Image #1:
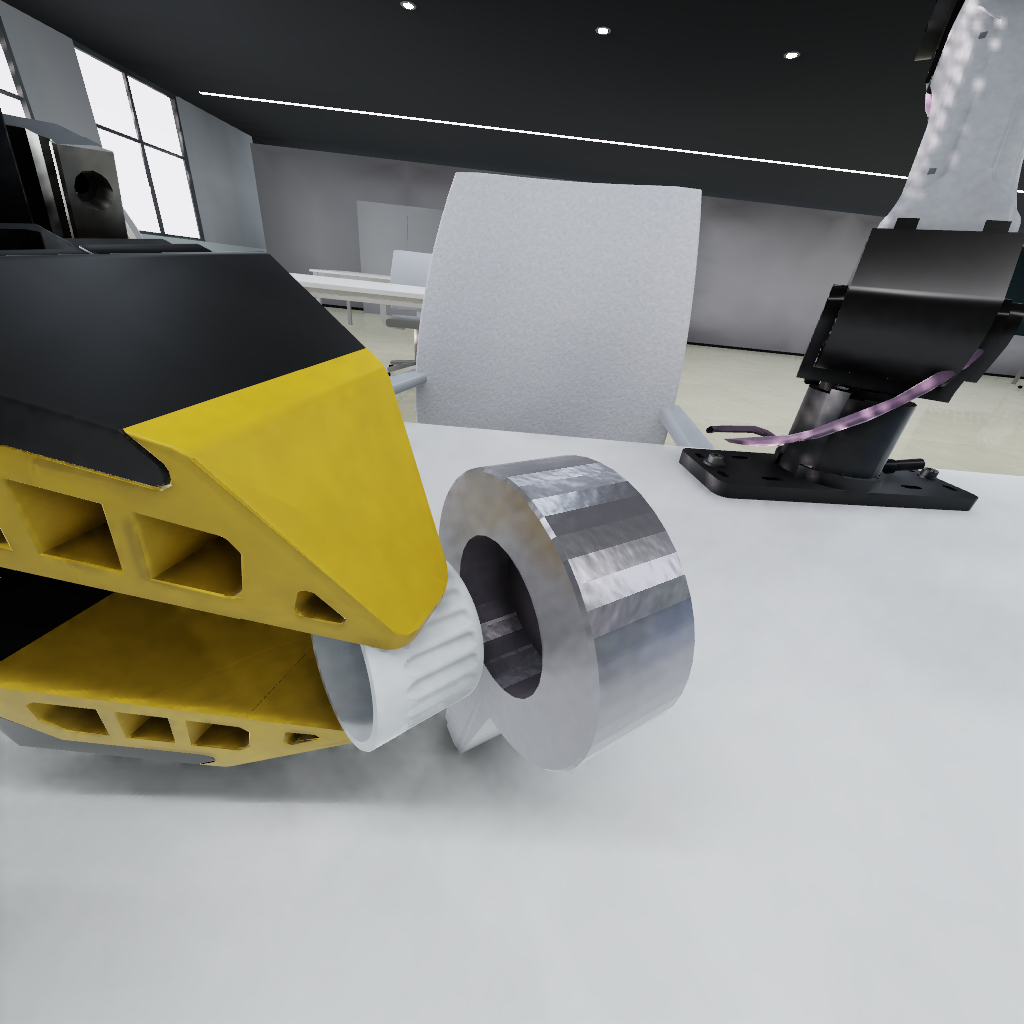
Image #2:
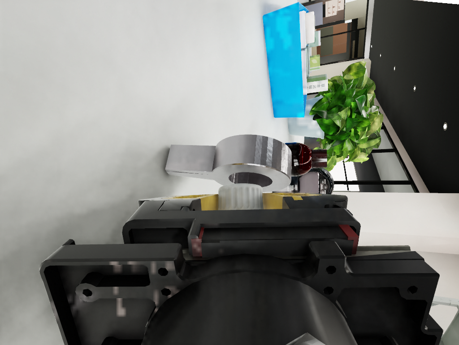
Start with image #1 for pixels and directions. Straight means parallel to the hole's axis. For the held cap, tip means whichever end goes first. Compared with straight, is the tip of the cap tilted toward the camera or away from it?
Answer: The tip is tilted 10° away from the camera.

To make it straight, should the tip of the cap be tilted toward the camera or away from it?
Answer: The tip should be tilted 10° toward the camera.

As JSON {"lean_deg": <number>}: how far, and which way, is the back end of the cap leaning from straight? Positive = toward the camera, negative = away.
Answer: {"lean_deg": 10}

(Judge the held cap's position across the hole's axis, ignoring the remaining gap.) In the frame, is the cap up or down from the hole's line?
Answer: It's up from the line in the frame.

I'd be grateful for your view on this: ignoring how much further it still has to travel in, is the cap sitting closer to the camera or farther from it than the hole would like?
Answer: farther

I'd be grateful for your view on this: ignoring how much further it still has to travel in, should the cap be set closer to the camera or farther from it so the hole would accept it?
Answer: closer

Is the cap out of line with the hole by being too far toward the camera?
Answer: No

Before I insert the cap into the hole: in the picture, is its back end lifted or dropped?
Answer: Dropped
